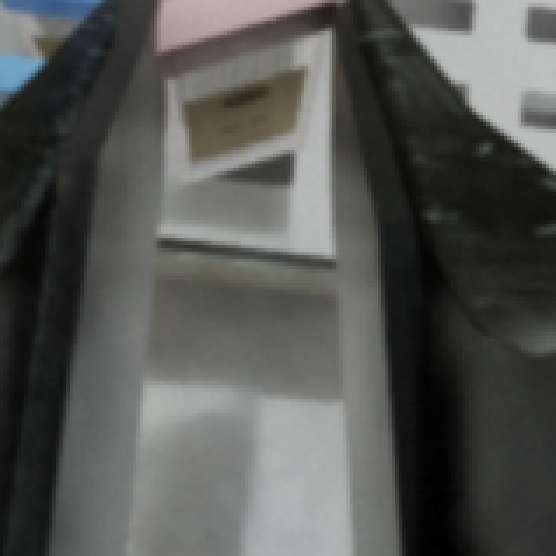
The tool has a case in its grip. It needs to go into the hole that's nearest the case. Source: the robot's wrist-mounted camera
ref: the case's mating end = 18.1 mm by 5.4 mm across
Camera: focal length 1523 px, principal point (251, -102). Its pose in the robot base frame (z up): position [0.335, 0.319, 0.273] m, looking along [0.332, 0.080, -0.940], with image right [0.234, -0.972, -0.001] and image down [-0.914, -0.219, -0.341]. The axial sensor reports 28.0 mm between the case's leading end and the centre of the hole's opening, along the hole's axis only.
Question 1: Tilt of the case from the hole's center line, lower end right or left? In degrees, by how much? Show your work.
Lower end at (237, 149)
50 mm back along its center line: (238, 63)
If it were straight, that would be at (233, 63)
The difference has a component of 5.7 px right
At about 9.25 px/mm, that's 5.7 / 9.25 = 0.6 mm
Its back end leans asin(0.6 / 50) = 1° that way, so its lower end points left
Answer: left, 1°
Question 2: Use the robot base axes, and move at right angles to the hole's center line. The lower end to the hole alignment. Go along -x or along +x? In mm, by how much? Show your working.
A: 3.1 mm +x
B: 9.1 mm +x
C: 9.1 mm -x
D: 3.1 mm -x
Move right ≈ -0.1 mm, along [0.23, -0.97, 0.00]
Move down in the image ≈ -3.2 mm, along [-0.97, -0.23, 0.00]
x: -0.1 × 0.23 + -3.2 × -0.97 = 3.1 mm
Answer: A
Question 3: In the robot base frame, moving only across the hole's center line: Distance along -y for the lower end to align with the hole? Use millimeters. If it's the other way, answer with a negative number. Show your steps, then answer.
Move right ≈ -0.1 mm, along [0.23, -0.97, 0.00]
Move down in the image ≈ -3.2 mm, along [-0.97, -0.23, 0.00]
y: -0.1 × -0.97 + -3.2 × -0.23 = 0.8 mm
Answer: -0.8
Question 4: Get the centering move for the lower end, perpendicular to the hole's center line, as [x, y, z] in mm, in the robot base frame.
[3.1, 0.8, 0.0]
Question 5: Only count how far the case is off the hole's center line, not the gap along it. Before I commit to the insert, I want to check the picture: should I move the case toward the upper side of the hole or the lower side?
Move it toward the upper side in the picture.
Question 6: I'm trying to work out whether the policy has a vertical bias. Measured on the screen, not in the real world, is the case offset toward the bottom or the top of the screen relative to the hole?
Bottom
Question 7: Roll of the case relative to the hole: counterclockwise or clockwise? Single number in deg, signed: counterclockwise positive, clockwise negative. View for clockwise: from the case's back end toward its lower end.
25
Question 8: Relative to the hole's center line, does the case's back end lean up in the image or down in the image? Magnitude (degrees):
0°
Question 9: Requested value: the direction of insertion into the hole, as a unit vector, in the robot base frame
[0.00, 0.00, -1.00]
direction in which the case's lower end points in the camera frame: [-0.01, 0.34, 0.94]
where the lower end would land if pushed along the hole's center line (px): (239, 183)
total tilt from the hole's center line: 1°
